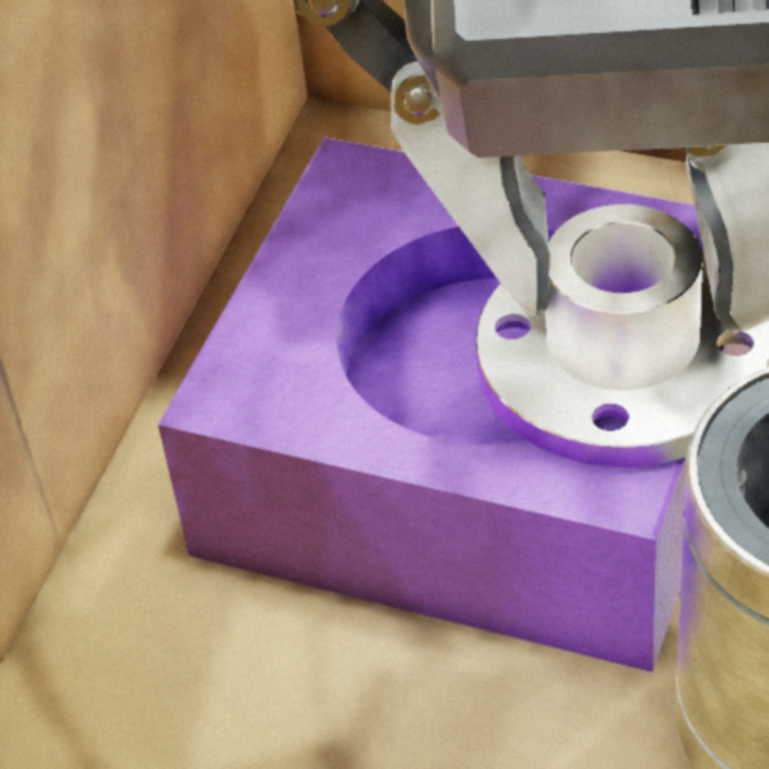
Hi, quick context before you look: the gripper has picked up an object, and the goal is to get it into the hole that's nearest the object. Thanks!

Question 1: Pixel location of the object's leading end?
(623, 357)
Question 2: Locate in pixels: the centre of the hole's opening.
(489, 327)
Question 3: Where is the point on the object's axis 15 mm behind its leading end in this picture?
(622, 300)
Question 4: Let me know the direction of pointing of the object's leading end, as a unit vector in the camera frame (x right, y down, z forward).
[0.09, 0.68, 0.73]
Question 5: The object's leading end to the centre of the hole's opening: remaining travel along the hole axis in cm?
0.12 cm
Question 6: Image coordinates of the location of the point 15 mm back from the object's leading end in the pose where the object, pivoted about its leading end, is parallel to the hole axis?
(623, 300)
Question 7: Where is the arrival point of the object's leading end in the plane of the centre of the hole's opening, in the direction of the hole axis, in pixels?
(623, 361)
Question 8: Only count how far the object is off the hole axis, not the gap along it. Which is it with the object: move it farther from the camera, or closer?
Move it farther from the camera, 9.9 mm.
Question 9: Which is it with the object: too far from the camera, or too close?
Too close to the camera, 9.9 mm.
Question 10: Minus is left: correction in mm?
-25.2 mm
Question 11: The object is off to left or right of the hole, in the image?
Right
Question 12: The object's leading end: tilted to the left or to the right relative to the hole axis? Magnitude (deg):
1° right
